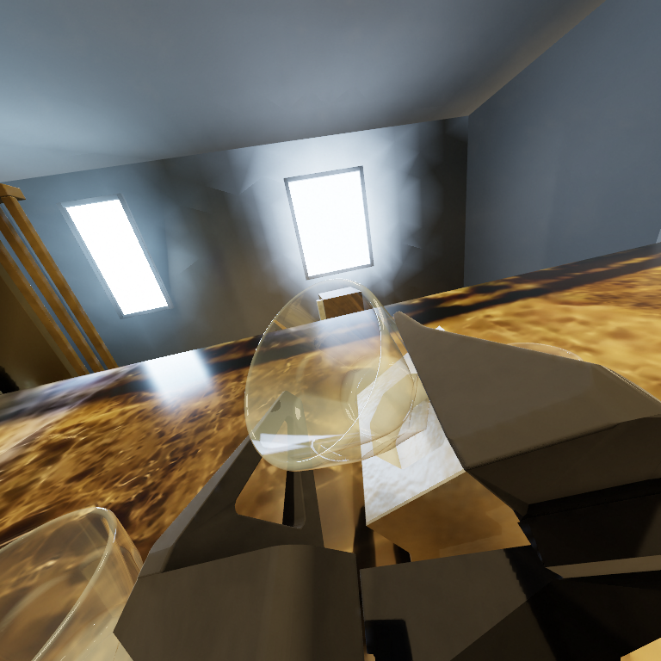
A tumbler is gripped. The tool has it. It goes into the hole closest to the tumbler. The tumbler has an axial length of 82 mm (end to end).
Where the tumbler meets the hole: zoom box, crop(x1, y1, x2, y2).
crop(270, 240, 530, 500)
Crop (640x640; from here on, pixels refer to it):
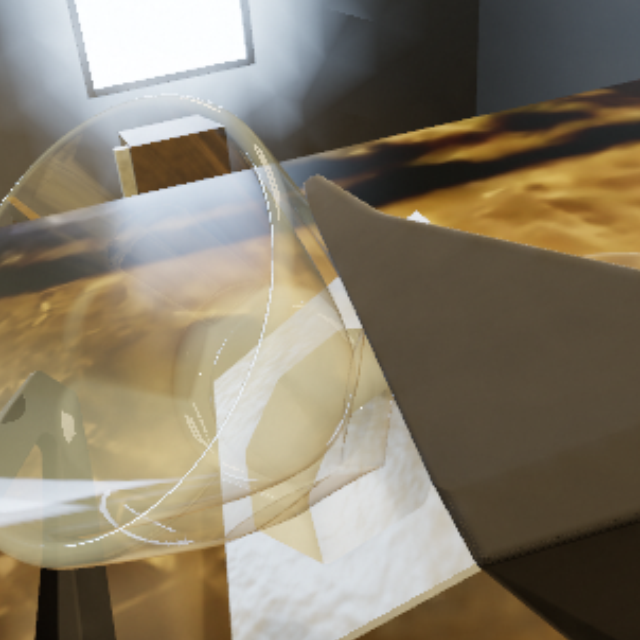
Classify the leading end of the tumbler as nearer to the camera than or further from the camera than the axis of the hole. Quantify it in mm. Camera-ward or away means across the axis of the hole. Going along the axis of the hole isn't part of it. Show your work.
Leading end at (284, 384), hole at (334, 425)
Gap along the axis ≈ 20.7 mm
Pushed straight in, it lands at (335, 425)
Its miss has a component of 0.9 px nearer to the camera
Scale that way ≈ 2.49 px/mm
Offset = 0.9 / 2.49 = 0.4 mm
Answer: 0.4 mm nearer
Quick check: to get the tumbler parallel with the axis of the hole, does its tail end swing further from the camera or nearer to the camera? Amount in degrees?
31° further
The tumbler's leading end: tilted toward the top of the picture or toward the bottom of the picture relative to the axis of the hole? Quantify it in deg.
7° up
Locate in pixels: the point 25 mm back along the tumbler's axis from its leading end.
(239, 363)
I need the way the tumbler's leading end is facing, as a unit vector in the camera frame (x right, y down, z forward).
[0.62, 0.41, 0.67]
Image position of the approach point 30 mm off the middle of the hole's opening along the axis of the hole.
(259, 365)
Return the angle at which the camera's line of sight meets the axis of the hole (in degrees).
51
